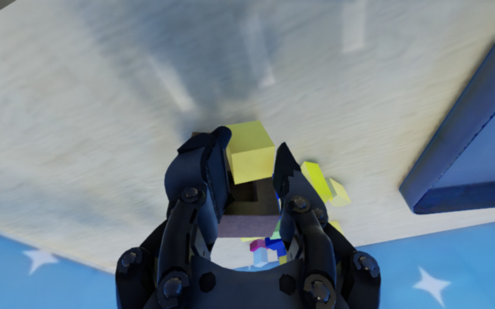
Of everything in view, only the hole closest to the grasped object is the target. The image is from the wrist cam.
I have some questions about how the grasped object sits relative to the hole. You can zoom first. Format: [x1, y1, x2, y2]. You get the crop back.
[190, 130, 290, 230]
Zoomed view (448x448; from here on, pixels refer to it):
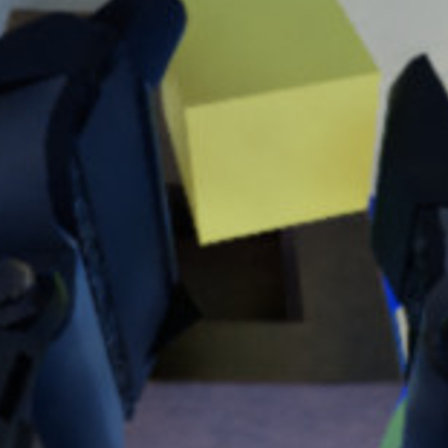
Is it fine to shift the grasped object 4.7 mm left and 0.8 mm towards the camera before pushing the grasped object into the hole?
Not yet. Tilt the grasped object's rear end 6.7° right, pivoting on its leading end. Twist it 11.8° clockwise, as seen from its rear end. Then make that move, and slide it straight in.
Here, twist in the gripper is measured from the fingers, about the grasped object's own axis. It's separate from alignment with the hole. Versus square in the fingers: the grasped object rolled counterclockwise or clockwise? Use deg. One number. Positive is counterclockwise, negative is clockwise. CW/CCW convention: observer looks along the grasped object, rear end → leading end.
+16.5
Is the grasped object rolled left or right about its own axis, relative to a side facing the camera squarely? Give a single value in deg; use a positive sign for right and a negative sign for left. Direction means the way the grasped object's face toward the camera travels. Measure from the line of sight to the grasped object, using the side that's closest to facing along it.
+14.1
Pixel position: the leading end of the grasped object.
(259, 157)
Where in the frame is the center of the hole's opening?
(222, 247)
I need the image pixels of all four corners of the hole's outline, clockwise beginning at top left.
(149, 182), (289, 186), (304, 322), (141, 320)
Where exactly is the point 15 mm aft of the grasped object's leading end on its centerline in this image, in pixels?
(258, 91)
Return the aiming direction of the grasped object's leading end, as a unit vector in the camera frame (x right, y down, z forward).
[0.02, 0.74, 0.67]
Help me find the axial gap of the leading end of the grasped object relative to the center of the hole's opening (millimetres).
24.2
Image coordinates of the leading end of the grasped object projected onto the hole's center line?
(232, 157)
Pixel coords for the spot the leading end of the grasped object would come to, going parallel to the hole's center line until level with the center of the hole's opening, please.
(246, 247)
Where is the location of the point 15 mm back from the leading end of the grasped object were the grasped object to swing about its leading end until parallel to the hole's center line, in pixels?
(269, 90)
